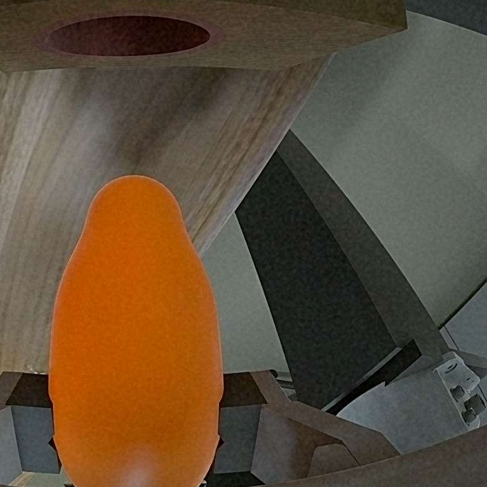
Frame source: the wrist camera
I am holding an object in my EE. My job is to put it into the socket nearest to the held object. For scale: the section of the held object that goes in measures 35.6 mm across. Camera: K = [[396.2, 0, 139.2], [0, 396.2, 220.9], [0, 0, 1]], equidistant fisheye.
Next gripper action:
Tilt the object's tail end 23 deg further from the camera, pivoting on its leading end. Then guide it straight in.
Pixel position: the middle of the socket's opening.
(128, 39)
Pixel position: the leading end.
(134, 177)
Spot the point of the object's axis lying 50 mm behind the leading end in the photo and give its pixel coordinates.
(136, 402)
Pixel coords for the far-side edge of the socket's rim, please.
(128, 56)
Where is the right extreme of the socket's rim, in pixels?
(208, 40)
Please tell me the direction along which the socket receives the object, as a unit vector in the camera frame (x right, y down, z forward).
[-0.03, -0.98, -0.21]
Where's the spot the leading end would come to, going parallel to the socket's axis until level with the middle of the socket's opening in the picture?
(130, 39)
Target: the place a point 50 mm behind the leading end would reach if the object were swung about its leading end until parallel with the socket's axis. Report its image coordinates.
(139, 369)
